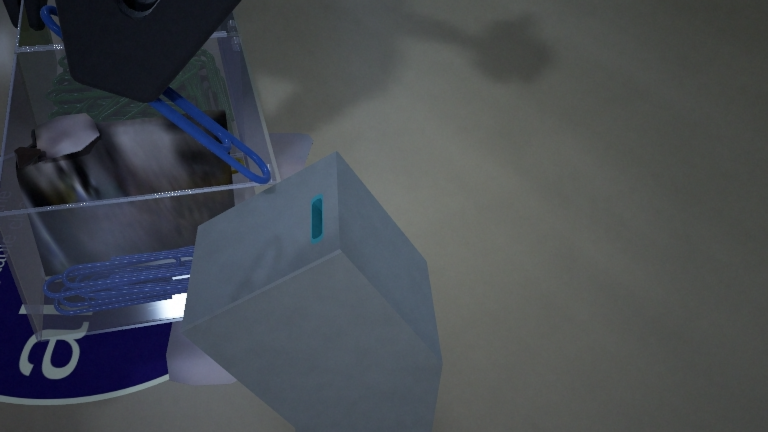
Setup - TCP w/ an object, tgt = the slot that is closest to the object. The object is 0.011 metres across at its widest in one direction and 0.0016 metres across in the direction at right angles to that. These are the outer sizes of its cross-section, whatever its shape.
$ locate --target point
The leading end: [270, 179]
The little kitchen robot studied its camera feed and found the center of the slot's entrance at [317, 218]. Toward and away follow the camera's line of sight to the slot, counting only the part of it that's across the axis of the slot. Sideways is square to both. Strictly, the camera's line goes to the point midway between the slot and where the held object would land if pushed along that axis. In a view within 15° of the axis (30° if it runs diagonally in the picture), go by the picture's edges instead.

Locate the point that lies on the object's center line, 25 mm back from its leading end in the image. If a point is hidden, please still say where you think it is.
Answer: [165, 99]

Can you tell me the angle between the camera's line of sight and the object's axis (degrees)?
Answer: 74

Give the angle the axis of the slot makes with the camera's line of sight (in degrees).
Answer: 58

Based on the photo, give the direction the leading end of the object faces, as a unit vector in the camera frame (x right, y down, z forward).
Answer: [0.72, 0.57, 0.40]

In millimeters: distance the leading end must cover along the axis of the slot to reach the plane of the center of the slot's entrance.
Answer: 8.7 mm

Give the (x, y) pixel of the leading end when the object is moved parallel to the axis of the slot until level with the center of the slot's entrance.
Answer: [295, 207]

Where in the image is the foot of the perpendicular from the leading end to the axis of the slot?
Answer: [290, 188]

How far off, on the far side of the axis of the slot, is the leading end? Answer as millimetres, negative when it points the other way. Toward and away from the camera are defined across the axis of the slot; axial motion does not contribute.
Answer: 8.4

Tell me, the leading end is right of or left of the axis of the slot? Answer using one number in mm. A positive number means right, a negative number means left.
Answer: -1.7

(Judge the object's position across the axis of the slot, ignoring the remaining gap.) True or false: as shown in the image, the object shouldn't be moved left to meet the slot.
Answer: True

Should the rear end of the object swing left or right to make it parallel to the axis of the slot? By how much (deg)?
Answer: 10° right

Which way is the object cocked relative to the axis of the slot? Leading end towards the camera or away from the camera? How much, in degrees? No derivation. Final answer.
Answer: 12° towards

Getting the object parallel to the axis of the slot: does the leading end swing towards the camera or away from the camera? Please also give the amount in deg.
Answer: 12° away

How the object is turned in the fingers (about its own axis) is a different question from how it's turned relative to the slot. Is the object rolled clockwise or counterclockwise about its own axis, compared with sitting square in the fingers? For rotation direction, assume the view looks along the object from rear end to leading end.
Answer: clockwise

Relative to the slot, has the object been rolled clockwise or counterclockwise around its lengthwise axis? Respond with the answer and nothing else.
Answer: counterclockwise

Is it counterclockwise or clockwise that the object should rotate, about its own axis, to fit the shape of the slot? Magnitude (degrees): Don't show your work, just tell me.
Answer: 9° clockwise
